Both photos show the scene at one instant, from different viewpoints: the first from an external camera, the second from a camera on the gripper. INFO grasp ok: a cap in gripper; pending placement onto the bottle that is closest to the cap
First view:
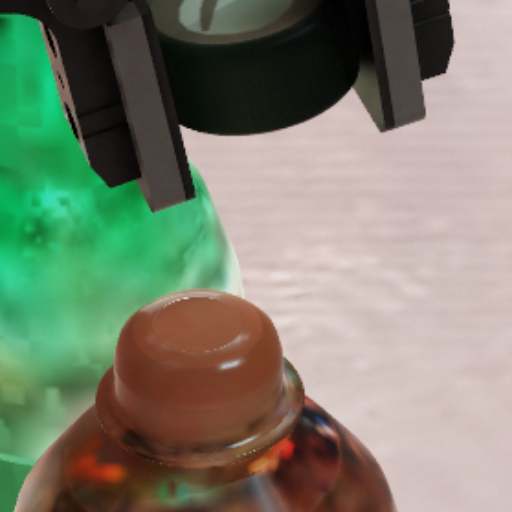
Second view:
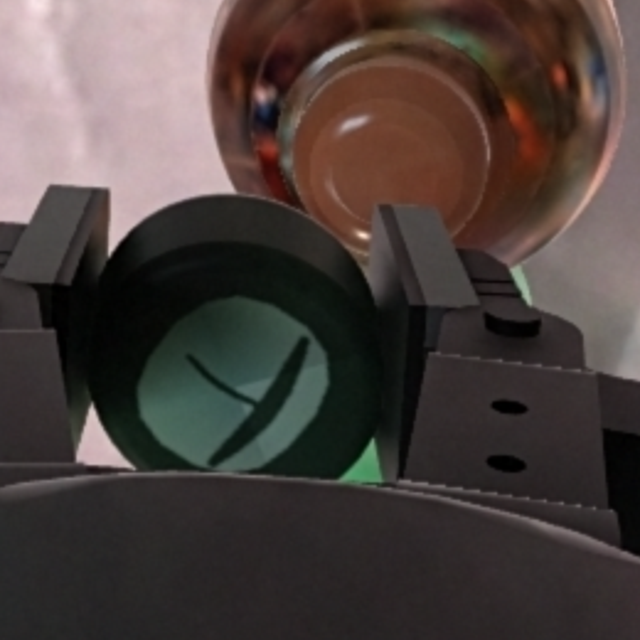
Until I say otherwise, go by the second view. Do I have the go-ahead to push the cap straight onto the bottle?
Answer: No. Swing the cap's rear end 10° left and 3° to the near side, pivoting on its leading end. Shift the cap 10.9 mm right and 10.1 mm to the near side. Then guide it straight on.
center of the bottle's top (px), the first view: (197, 324)
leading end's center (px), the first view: (259, 87)
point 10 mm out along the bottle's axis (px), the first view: (194, 272)
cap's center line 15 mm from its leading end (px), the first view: (240, 1)
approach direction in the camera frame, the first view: [0.00, 0.77, 0.64]
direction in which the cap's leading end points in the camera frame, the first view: [0.17, 0.78, 0.60]
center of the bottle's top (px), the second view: (385, 174)
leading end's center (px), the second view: (235, 314)
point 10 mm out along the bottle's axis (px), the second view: (379, 197)
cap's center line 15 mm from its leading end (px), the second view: (231, 382)
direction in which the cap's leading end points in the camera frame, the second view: [0.04, -0.24, 0.97]
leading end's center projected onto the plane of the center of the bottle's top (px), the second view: (281, 213)
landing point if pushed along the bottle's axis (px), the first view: (265, 281)
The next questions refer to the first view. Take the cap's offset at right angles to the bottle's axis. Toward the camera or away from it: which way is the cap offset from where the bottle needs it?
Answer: Away
